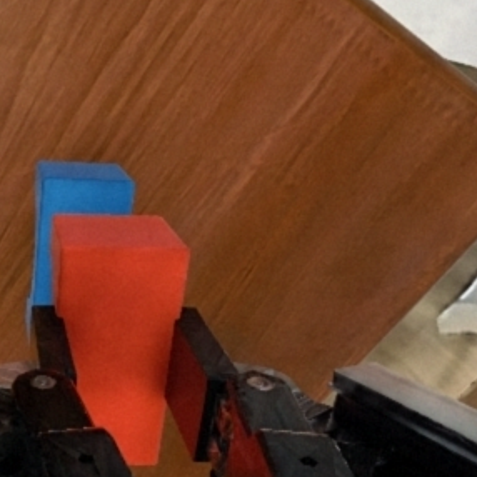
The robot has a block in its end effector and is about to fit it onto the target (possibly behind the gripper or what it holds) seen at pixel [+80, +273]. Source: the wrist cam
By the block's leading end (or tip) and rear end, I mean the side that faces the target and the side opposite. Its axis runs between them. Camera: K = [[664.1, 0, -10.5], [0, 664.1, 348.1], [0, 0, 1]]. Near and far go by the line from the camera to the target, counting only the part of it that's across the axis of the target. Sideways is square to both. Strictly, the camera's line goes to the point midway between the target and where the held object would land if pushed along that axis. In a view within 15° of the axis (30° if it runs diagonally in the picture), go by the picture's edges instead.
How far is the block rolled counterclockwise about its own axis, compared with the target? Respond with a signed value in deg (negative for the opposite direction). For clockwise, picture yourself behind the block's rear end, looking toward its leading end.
1

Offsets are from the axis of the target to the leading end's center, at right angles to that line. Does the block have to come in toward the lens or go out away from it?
in

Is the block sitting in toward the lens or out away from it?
out

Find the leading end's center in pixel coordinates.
x=96, y=317

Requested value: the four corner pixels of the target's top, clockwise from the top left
x=42, y=177, x=136, y=181, x=113, y=357, x=29, y=354

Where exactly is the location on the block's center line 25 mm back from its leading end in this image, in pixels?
x=110, y=357

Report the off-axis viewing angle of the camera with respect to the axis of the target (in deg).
21 degrees

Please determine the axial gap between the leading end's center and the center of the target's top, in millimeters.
31 mm

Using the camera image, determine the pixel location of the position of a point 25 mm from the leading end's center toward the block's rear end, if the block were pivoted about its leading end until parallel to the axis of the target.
x=111, y=357

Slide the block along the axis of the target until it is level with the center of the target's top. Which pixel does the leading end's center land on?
x=83, y=280

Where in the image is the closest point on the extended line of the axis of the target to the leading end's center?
x=93, y=310

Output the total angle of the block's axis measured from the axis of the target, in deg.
1 degree
